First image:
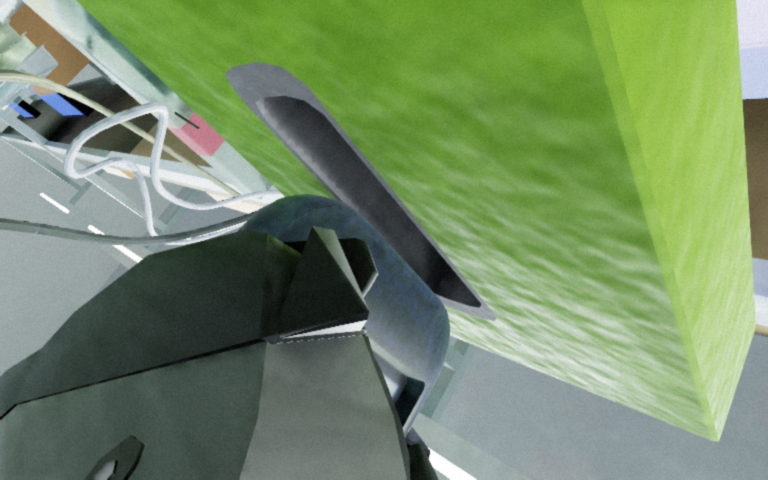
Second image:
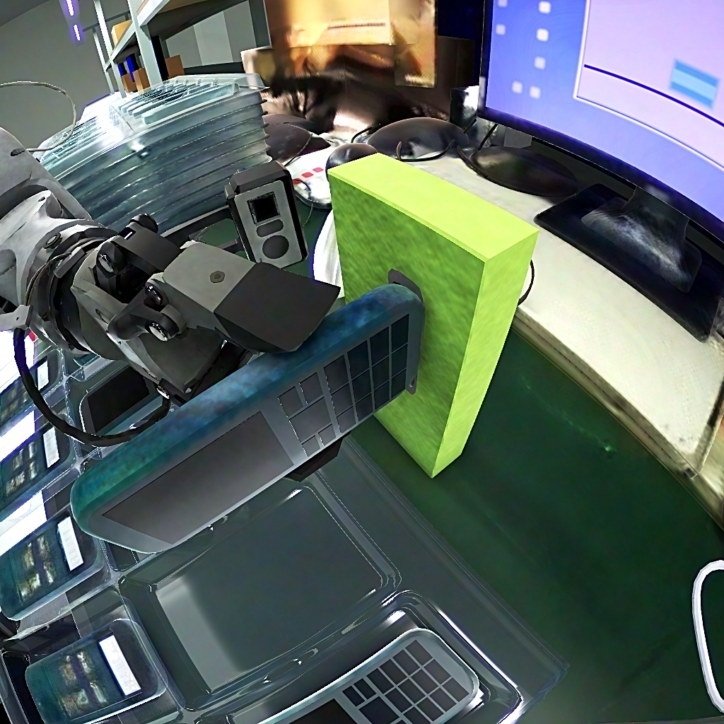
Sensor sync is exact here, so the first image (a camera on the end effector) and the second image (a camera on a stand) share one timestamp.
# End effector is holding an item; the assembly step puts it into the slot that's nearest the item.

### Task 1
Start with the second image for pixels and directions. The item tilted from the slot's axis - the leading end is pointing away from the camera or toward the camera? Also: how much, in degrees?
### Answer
0°
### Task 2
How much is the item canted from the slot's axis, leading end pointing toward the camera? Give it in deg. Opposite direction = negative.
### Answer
0
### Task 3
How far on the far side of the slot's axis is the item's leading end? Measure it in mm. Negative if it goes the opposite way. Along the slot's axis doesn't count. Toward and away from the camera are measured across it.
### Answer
-13
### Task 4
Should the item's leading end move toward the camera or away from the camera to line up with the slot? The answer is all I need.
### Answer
away
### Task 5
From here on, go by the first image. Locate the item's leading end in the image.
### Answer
[391, 254]
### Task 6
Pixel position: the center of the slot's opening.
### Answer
[385, 222]
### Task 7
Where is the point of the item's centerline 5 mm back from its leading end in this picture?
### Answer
[378, 276]
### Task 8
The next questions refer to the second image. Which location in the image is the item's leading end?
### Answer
[414, 331]
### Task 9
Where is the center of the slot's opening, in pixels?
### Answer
[403, 340]
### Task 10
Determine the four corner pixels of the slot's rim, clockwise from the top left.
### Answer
[390, 276], [420, 299], [413, 390], [392, 369]
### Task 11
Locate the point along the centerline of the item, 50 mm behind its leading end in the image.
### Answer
[298, 408]
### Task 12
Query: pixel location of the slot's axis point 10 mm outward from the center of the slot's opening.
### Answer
[384, 353]
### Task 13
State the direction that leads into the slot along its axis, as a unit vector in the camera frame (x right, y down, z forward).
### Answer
[0.80, -0.51, 0.32]
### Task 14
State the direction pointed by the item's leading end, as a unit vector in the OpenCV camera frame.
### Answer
[0.79, -0.52, 0.32]
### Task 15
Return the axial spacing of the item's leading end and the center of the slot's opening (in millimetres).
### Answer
1 mm
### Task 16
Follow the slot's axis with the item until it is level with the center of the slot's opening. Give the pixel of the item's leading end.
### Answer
[416, 331]
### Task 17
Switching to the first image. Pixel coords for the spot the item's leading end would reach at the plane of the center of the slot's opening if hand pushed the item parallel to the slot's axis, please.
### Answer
[393, 251]
